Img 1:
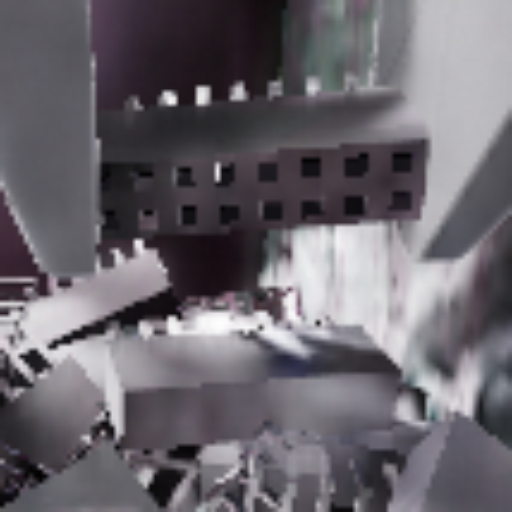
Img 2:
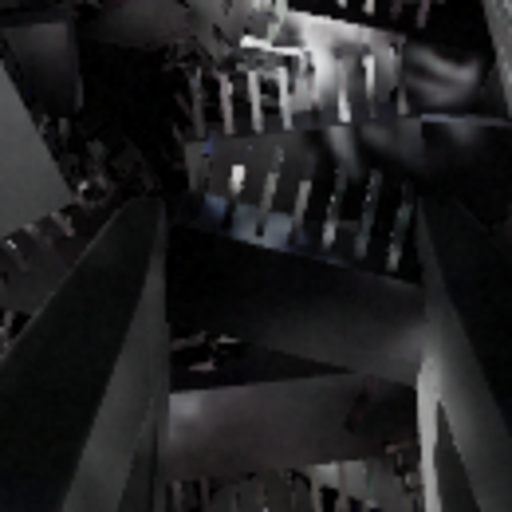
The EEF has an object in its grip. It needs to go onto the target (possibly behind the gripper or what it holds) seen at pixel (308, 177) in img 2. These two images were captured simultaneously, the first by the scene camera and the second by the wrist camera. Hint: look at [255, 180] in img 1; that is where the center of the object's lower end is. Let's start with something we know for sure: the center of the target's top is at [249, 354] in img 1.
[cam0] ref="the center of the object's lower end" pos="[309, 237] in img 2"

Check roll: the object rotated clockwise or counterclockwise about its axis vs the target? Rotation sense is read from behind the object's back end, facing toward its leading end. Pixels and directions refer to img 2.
clockwise

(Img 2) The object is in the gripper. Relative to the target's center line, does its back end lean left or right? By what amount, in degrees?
10° left

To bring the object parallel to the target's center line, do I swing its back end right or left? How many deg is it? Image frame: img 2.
10° right

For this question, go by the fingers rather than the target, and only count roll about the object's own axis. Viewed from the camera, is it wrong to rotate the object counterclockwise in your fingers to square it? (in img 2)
No

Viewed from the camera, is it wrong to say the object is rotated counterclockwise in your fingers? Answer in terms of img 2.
Yes

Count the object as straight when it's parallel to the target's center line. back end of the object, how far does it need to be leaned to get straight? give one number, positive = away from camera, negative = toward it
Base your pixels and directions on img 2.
-7°

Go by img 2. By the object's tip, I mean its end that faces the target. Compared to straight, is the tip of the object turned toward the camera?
Yes

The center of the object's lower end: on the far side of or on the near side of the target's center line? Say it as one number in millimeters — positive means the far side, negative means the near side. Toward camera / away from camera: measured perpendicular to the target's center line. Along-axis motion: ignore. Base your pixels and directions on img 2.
-0.2

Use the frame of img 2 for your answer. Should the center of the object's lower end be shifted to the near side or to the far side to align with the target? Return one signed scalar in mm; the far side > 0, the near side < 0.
0.2
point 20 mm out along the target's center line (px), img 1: [272, 67]
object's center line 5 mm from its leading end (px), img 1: [251, 107]
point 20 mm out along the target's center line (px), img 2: [320, 279]
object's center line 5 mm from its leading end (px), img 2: [302, 274]
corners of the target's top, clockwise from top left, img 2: [183, 142], [422, 115], [431, 211], [195, 238]
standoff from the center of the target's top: 12.9 mm
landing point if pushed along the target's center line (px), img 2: [302, 176]
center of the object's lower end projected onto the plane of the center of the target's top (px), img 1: [242, 354]
